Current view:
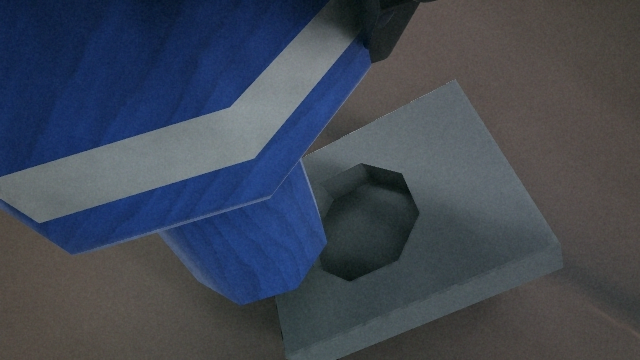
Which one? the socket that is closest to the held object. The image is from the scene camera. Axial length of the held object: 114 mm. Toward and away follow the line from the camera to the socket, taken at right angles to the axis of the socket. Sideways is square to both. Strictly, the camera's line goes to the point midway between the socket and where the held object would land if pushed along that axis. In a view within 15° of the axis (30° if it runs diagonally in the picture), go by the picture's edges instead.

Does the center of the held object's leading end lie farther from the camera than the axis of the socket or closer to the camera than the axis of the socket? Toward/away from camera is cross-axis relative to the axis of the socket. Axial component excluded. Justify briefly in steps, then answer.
Leading end at (259, 240), socket at (355, 218)
Gap along the axis ≈ 18.4 mm
Pushed straight in, it lands at (292, 264)
Its miss has a component of 16.1 px farther from the camera
Scale that way ≈ 2.85 px/mm
Offset = 16.1 / 2.85 = 5.6 mm
=> Farther

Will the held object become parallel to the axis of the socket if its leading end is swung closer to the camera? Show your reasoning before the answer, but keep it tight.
If it were straight, the held object would be seen about 41° from end-on
It's seen about 37° from end-on
Its rear end leans 41 - 37 = 4° closer to the camera, so its leading end points farther from the camera
=> Yes

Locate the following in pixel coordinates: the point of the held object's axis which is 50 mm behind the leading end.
(180, 97)

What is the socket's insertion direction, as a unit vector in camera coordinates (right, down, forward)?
[0.43, 0.48, 0.77]

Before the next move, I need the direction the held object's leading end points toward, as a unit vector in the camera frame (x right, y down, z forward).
[0.19, 0.62, 0.76]

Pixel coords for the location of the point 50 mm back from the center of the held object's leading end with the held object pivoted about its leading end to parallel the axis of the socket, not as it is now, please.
(116, 133)
